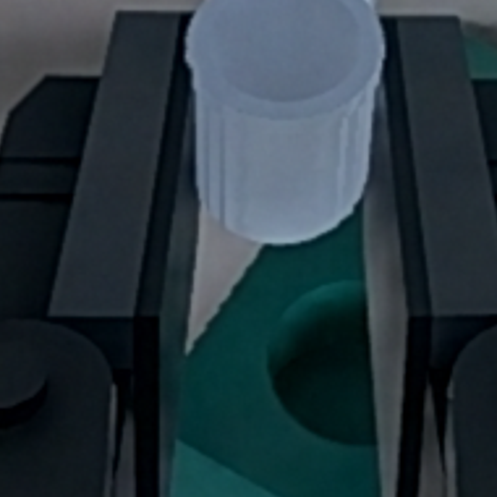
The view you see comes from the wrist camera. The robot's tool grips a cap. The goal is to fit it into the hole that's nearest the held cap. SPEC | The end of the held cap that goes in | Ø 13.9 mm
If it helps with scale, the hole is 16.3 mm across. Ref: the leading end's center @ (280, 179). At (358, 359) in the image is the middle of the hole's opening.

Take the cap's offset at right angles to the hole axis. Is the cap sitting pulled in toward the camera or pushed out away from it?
Pulled in toward the camera, 0.9 mm.
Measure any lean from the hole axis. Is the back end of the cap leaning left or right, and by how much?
Left, 4°
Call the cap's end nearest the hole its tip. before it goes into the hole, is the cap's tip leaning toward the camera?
no
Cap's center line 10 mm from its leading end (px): (283, 100)
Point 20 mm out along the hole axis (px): (385, 221)
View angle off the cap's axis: 36°
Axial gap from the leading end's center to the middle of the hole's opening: 24.4 mm
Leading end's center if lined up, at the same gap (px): (391, 187)
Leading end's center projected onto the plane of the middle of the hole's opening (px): (256, 353)
